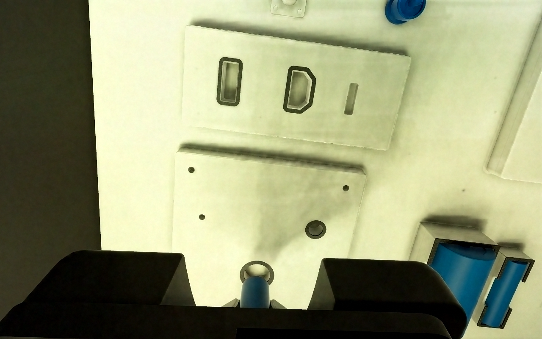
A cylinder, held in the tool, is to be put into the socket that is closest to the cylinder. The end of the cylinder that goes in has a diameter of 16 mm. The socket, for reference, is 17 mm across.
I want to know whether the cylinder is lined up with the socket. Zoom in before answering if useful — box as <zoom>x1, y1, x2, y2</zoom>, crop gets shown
<zoom>180, 219, 300, 339</zoom>
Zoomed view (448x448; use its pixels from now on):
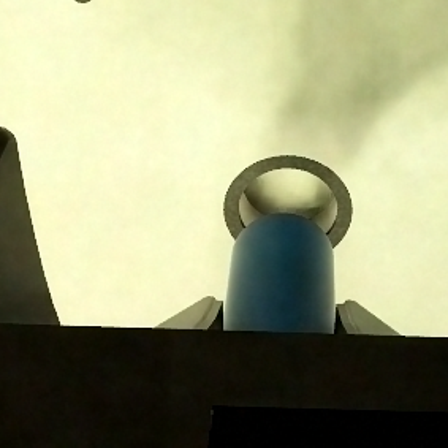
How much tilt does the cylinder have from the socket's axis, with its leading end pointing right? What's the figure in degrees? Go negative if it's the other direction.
0
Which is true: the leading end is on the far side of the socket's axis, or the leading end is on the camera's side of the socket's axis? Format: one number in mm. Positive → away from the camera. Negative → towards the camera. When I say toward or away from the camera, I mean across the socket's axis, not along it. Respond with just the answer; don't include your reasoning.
-6
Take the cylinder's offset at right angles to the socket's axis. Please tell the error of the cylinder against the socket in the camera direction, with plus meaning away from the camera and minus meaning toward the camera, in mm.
-6 mm
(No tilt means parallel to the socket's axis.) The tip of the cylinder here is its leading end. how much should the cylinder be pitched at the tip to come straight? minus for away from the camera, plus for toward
+8°
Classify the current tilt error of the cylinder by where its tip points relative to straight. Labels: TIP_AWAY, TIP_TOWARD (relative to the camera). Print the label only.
TIP_AWAY
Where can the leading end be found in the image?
[282, 258]
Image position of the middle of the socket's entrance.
[288, 210]
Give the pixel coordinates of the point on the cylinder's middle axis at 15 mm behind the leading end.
[279, 317]
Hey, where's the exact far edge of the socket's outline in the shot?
[285, 252]
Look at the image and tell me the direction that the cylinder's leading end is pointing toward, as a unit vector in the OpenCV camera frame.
[-0.02, -0.18, 0.98]
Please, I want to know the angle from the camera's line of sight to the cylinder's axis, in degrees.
32°
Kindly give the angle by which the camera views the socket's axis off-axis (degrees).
38°
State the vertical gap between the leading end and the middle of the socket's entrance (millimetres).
19 mm
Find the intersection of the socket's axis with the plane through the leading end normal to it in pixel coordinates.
[283, 287]
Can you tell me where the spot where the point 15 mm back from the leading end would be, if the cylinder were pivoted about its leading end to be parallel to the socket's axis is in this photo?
[278, 329]
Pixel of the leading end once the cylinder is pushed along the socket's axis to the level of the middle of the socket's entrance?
[287, 183]
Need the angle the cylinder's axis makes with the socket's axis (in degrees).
8°
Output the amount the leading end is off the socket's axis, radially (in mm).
6 mm
